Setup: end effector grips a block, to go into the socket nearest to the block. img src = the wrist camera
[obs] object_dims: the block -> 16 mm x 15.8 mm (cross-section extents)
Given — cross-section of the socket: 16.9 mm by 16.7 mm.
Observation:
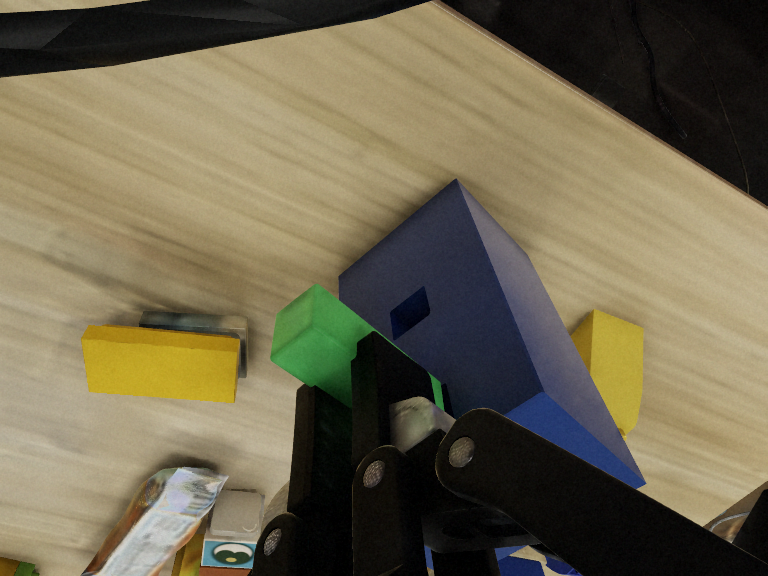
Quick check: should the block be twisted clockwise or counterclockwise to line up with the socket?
counterclockwise
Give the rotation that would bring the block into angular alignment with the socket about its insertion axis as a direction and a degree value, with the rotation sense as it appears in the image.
anticlockwise 5 deg
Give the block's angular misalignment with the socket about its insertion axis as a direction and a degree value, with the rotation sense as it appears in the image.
clockwise 5 deg
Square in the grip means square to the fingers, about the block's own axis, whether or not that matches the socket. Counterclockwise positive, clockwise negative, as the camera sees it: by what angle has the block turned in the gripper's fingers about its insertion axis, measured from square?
-5°
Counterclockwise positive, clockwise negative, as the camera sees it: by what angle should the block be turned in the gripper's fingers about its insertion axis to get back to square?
5°
